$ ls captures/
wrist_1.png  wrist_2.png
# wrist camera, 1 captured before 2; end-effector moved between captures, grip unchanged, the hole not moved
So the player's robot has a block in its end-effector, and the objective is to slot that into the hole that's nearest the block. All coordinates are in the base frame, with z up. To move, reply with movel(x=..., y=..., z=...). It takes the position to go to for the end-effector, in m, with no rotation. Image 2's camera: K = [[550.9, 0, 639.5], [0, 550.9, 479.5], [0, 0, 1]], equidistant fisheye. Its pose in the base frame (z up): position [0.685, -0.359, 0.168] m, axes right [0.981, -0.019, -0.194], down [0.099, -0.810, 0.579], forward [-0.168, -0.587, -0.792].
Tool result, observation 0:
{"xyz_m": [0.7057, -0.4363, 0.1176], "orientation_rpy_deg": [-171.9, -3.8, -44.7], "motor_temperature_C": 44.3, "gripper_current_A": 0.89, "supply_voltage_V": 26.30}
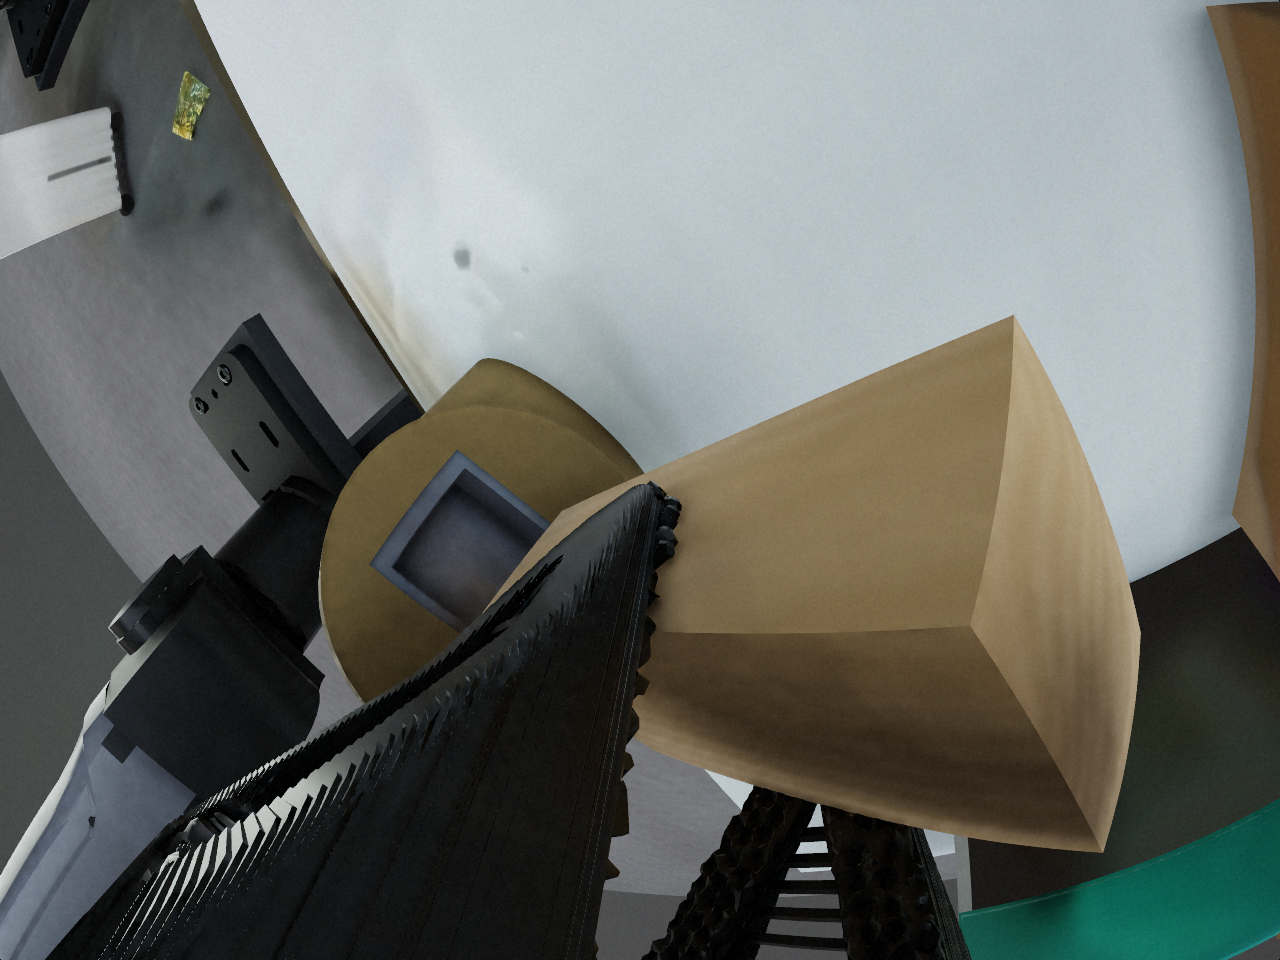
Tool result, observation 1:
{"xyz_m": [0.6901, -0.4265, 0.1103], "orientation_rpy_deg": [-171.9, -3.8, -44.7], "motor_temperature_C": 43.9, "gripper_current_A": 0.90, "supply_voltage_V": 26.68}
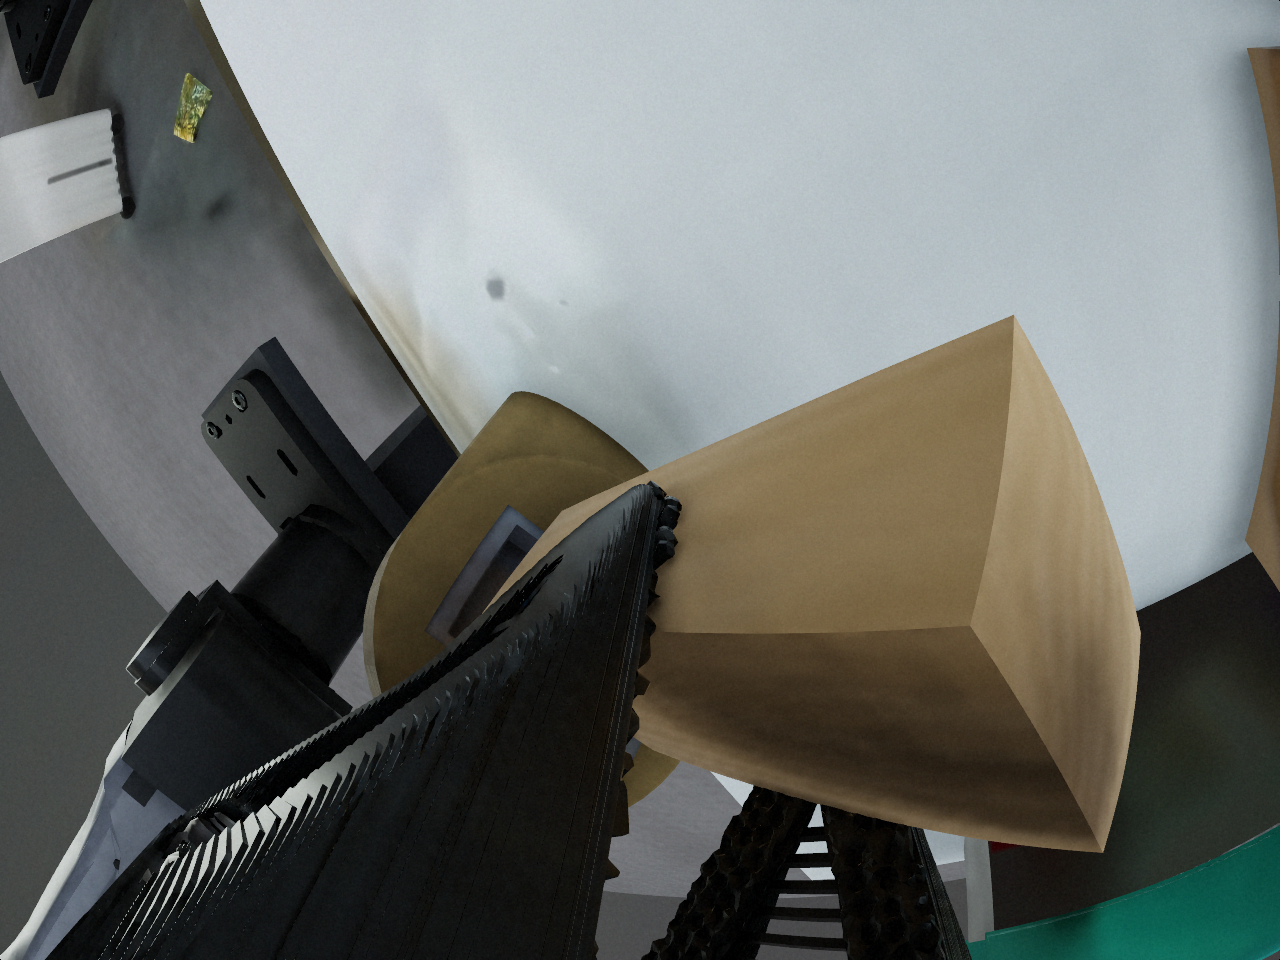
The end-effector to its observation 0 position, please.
movel(x=0.7057, y=-0.4363, z=0.1176)

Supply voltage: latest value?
26.68 V

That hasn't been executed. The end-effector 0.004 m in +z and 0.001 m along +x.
movel(x=0.6911, y=-0.4265, z=0.1143)

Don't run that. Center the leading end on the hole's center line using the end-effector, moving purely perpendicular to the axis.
movel(x=0.6887, y=-0.4255, z=0.1109)
